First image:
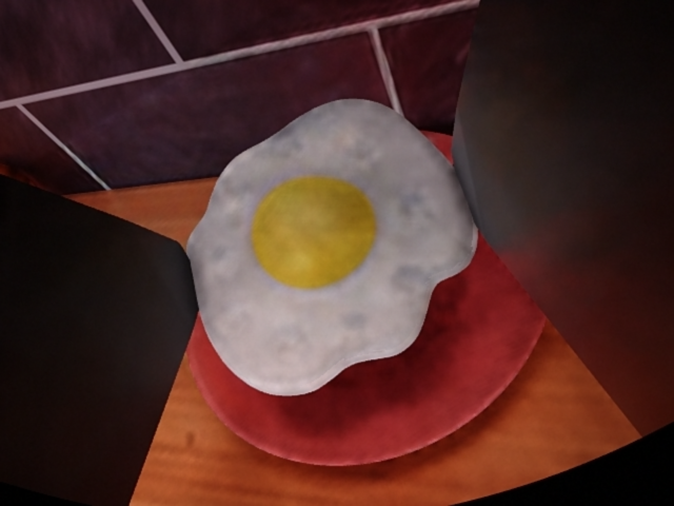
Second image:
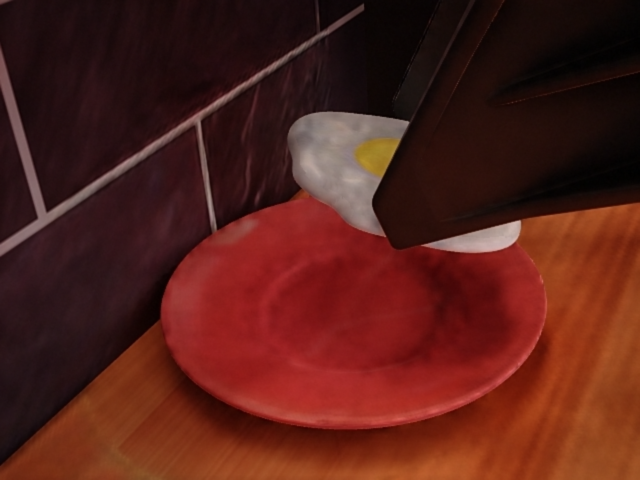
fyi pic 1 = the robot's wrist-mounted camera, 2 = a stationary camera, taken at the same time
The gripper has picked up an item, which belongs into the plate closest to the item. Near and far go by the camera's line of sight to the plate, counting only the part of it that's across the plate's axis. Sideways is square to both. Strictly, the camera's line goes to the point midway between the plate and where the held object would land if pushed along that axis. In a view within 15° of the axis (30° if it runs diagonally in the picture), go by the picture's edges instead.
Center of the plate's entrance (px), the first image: (355, 267)
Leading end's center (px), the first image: (323, 240)
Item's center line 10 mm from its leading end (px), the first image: (309, 222)
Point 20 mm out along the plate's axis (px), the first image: (328, 222)
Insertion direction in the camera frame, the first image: [0.33, 0.53, 0.78]
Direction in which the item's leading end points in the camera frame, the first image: [0.21, 0.31, 0.93]
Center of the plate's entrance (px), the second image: (353, 284)
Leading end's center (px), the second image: (397, 186)
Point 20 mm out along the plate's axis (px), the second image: (350, 216)
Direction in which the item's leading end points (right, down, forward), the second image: [-0.22, 0.83, 0.51]
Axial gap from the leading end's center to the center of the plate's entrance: 28.4 mm
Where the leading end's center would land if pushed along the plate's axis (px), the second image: (399, 286)
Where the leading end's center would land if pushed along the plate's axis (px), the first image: (364, 305)
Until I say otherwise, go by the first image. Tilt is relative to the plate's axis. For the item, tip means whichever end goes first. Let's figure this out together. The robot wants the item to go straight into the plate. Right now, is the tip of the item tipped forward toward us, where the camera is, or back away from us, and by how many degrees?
Back away from us, 17 degrees.
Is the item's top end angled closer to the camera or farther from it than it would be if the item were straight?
It's angled closer to the camera.
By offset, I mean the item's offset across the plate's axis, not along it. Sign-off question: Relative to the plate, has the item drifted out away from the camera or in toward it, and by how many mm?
In toward the camera, 11.0 mm
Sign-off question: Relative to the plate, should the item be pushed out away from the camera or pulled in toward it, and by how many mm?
Out away from the camera, 11.0 mm
